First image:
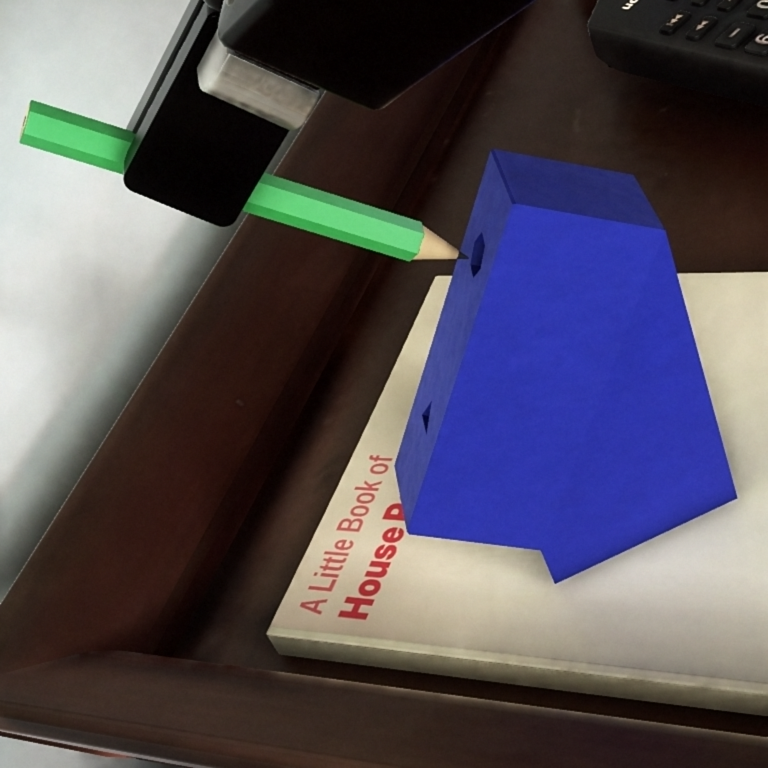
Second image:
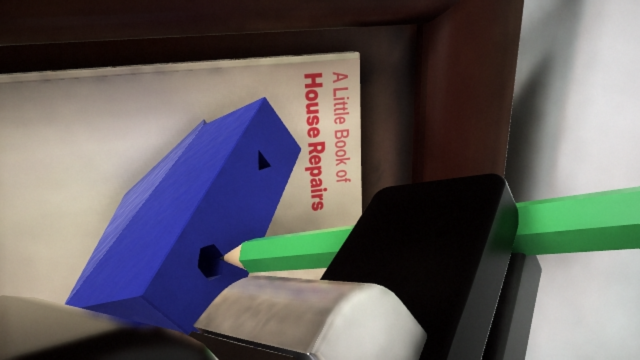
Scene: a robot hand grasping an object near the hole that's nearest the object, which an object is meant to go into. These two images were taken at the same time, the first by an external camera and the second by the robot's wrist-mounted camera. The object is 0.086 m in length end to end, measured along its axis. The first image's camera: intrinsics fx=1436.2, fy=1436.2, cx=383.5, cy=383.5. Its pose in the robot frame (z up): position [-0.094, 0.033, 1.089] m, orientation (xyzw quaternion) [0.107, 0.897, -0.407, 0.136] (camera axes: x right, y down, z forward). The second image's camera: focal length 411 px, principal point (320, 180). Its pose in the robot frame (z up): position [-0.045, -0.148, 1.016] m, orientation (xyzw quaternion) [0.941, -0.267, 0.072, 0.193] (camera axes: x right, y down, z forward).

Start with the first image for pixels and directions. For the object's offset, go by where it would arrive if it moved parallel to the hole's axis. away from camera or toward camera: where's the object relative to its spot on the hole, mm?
away from camera, 1.6 mm
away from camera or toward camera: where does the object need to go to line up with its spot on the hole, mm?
toward camera, 1.6 mm
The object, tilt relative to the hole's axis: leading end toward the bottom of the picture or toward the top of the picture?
Down
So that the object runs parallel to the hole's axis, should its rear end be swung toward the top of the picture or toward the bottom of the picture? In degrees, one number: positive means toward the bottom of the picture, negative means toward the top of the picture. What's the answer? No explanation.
7
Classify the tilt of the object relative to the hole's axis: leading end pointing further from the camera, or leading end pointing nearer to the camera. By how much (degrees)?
6° further
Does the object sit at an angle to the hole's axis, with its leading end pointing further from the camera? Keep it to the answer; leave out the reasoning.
Yes
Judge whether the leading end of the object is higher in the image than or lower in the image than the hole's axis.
Lower
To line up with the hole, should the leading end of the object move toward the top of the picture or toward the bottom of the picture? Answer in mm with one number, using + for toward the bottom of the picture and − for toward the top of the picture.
-0.9
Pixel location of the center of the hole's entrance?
(477, 254)
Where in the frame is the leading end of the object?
(468, 258)
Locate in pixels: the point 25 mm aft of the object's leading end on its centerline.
(349, 221)
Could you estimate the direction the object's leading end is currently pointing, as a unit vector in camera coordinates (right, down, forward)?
[0.91, 0.25, 0.33]
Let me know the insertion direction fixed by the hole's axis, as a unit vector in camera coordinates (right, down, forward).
[0.97, 0.14, 0.22]
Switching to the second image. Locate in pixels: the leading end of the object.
(220, 258)
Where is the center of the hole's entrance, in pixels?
(211, 261)
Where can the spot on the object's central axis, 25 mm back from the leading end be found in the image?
(296, 250)
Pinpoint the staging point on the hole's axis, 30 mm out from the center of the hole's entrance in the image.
(315, 237)
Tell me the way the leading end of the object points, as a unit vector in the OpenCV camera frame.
[-0.77, 0.18, 0.61]
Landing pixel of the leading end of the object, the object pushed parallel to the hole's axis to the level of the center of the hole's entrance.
(216, 259)
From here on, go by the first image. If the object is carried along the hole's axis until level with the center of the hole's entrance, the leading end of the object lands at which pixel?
(474, 259)
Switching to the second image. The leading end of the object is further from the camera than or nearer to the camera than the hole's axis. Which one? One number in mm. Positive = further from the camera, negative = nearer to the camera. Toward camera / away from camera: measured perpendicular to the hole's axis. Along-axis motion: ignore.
1.8
